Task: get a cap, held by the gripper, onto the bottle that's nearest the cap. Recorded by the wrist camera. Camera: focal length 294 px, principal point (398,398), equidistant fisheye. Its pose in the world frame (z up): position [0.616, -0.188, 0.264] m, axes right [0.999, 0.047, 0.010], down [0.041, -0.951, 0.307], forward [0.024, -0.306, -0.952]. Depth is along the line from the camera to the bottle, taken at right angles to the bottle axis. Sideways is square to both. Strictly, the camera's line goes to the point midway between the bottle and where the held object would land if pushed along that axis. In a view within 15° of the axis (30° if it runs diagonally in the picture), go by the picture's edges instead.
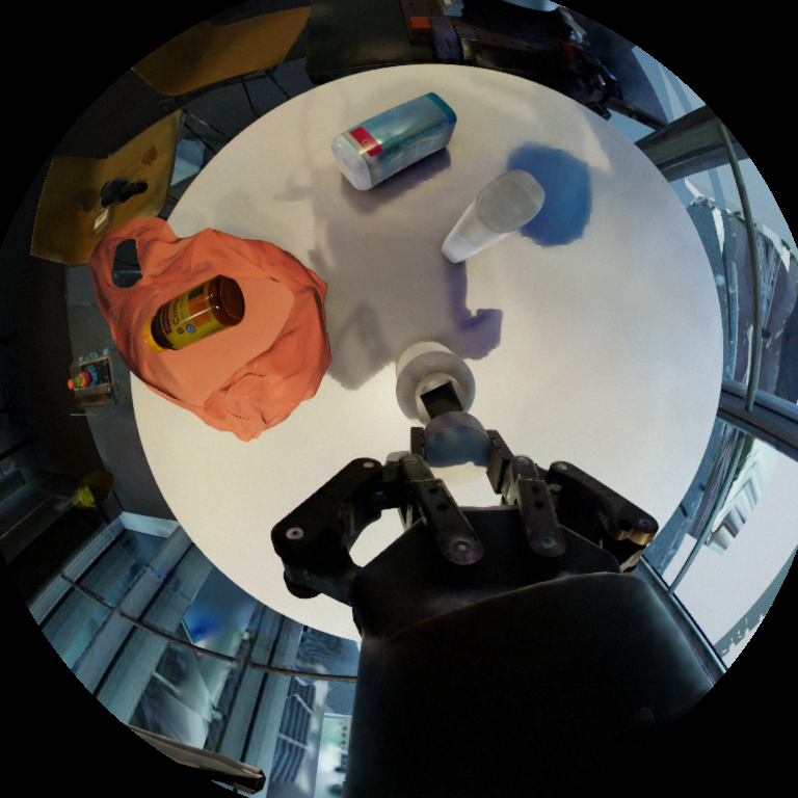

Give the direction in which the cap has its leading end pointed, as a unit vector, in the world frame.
[0.05, 0.08, -1.00]

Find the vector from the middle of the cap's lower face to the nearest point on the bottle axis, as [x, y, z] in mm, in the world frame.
[-6.2, 17.3, 0.0]

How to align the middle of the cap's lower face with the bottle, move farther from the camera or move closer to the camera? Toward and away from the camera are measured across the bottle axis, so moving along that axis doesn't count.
Closer

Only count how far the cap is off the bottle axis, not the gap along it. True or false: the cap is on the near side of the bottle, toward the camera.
False

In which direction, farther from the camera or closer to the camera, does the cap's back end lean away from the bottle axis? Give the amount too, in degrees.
3.1° farther

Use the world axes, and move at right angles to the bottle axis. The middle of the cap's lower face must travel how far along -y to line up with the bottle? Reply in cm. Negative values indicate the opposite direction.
-1.73

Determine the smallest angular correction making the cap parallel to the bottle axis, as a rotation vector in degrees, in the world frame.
[-5, 3, 0]
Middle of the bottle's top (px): (441,403)
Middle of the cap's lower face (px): (453,440)
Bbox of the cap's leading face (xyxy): [421, 411, 485, 467]
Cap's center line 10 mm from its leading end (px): (455,449)
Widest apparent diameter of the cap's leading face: 65 px
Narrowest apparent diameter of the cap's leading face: 55 px
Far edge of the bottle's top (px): (451,424)
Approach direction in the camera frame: [-0.01, -0.31, 0.95]
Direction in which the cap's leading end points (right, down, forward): [0.04, -0.38, 0.92]
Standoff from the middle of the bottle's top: 1.68 cm
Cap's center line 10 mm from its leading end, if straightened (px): (456,448)
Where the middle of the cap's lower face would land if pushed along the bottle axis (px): (448,429)
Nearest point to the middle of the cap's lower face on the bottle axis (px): (446,412)
